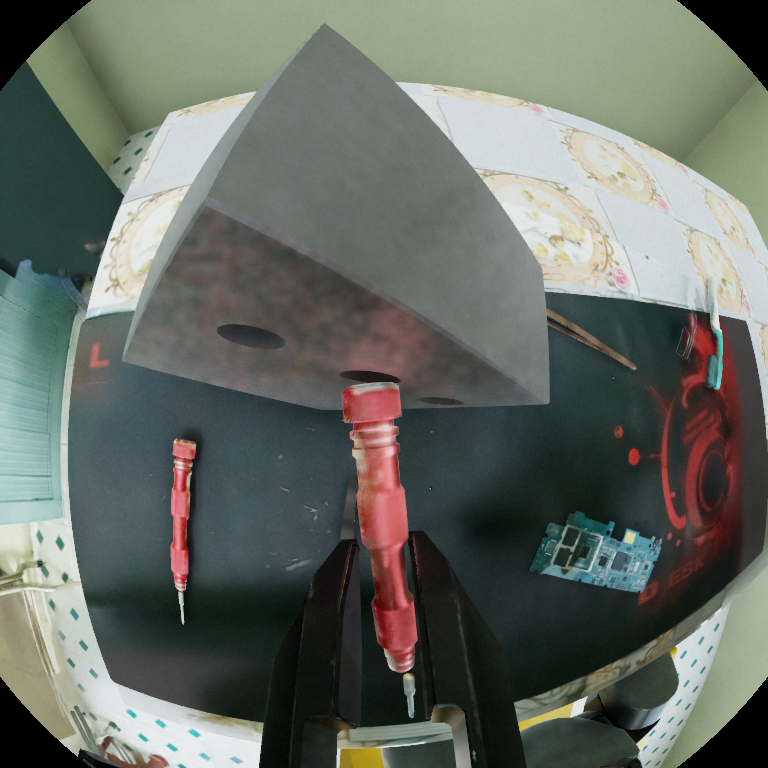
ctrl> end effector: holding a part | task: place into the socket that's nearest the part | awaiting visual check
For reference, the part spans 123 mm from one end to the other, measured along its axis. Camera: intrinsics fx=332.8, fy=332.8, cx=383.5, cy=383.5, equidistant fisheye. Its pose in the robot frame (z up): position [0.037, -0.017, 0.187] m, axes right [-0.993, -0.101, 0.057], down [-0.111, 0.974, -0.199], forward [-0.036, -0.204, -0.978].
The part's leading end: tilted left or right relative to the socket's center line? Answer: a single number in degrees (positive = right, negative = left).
-12.1
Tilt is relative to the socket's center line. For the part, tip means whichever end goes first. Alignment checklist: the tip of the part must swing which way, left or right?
right
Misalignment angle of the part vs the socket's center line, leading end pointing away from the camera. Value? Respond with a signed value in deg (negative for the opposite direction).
-5.7
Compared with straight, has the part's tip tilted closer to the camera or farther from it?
Closer to the camera.
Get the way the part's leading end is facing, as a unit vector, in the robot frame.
[0.21, -0.97, 0.10]
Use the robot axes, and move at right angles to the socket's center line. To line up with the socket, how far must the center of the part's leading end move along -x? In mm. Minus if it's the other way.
-0.1
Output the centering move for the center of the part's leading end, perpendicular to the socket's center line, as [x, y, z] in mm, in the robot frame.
[0.1, 0.0, -0.2]
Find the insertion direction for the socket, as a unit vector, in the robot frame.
[0.00, -1.00, 0.00]
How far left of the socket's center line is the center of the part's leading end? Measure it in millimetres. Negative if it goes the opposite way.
-0.1
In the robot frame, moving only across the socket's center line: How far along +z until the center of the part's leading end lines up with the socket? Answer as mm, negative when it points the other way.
-0.2
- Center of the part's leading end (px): [369, 384]
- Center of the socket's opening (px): [370, 377]
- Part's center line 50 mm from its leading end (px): [388, 559]
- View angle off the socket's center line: 77.4 degrees
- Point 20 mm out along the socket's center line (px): [362, 450]
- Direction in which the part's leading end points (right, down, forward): [-0.10, -0.99, 0.09]
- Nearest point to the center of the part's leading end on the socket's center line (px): [369, 384]
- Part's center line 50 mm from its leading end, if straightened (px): [350, 565]
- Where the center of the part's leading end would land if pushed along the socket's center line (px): [370, 377]
